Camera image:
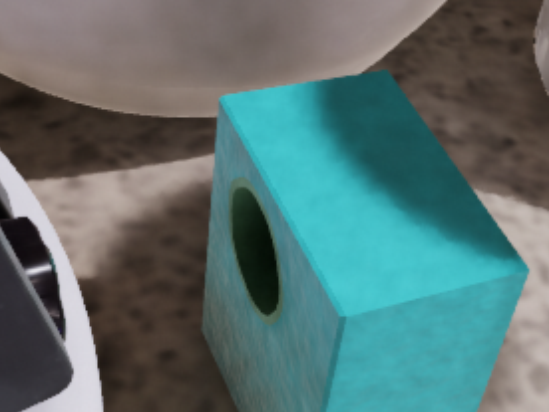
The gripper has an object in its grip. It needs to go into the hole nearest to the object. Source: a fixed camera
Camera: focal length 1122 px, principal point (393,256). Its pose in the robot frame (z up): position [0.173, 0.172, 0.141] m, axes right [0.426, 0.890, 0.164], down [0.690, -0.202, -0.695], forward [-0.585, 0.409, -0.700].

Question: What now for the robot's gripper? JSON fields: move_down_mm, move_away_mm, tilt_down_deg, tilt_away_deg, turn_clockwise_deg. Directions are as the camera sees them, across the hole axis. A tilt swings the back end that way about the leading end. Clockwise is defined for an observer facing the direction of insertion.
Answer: {"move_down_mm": 0.8, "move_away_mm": 13.6, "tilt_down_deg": 3, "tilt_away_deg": 1, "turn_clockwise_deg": 0}

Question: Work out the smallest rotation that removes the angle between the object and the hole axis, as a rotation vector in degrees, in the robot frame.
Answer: [3, 0, 1]

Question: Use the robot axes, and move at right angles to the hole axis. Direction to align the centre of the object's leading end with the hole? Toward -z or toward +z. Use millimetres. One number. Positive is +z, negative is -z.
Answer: -10.6

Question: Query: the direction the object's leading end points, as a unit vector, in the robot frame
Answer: [0.02, 1.00, -0.04]

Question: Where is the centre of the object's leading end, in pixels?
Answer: (51,288)

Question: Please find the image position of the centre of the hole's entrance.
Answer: (253,251)

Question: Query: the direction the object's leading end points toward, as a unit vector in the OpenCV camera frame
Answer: [0.89, -0.16, 0.43]

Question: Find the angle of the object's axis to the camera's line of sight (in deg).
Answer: 81°

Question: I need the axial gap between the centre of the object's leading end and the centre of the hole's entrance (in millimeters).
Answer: 27.9 mm

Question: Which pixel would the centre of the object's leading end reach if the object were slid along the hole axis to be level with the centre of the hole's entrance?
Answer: (286,237)
